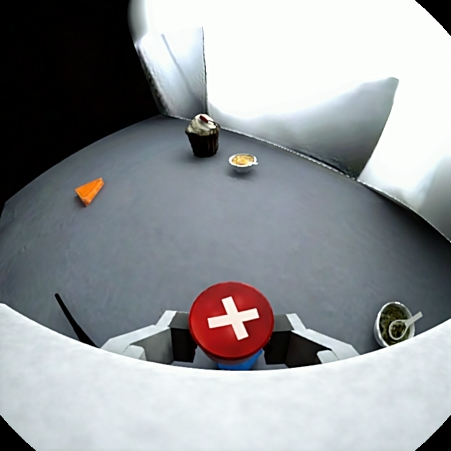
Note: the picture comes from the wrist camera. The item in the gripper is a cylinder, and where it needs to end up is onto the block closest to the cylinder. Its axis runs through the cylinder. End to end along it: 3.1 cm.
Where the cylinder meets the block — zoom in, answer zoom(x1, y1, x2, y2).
zoom(180, 300, 300, 420)
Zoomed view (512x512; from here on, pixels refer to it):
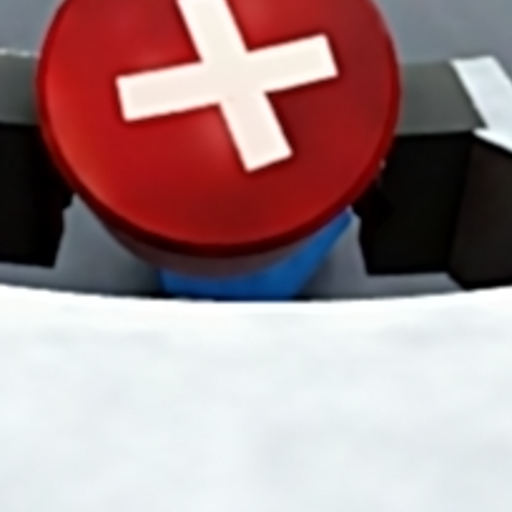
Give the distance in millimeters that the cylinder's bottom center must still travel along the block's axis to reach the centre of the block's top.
Hard to tell when looking along the axis: roughly 17 to 32 mm. A side view would settle it.
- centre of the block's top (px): [239, 207]
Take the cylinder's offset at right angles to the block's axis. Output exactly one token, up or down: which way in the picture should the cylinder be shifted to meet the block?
down
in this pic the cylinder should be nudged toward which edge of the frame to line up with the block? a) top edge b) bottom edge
b
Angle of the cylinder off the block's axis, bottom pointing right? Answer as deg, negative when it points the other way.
-4
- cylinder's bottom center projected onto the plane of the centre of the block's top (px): [223, 190]
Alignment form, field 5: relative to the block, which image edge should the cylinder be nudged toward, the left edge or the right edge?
Right edge
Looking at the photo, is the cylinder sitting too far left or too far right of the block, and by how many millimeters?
Too far left, 2.2 mm
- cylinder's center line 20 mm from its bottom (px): [216, 108]
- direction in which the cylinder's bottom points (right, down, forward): [0.00, 0.68, 0.73]
